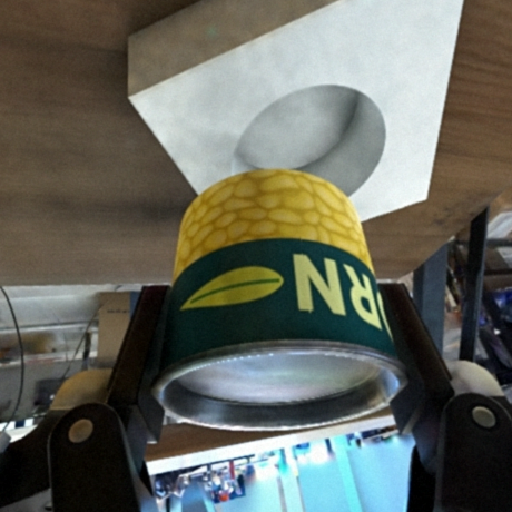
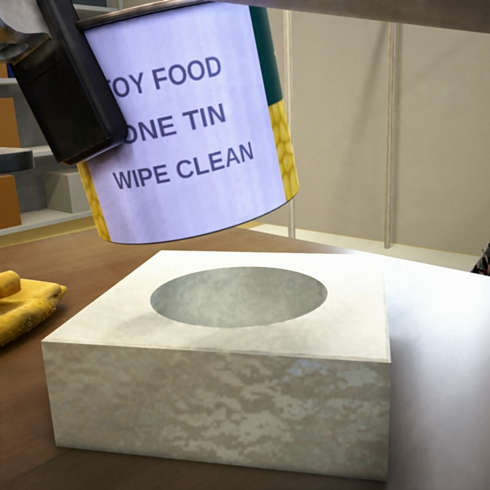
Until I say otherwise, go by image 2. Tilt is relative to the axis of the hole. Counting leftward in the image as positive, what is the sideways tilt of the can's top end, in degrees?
10°
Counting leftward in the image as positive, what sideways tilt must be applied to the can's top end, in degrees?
-10°
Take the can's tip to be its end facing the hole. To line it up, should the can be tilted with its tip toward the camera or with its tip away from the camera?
Tilt it 4° with its tip toward the camera.
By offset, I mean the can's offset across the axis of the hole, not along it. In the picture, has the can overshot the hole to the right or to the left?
It has overshot to the left.
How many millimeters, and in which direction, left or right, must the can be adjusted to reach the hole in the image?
12 mm, right
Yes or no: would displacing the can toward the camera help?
No
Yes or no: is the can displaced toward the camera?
Yes
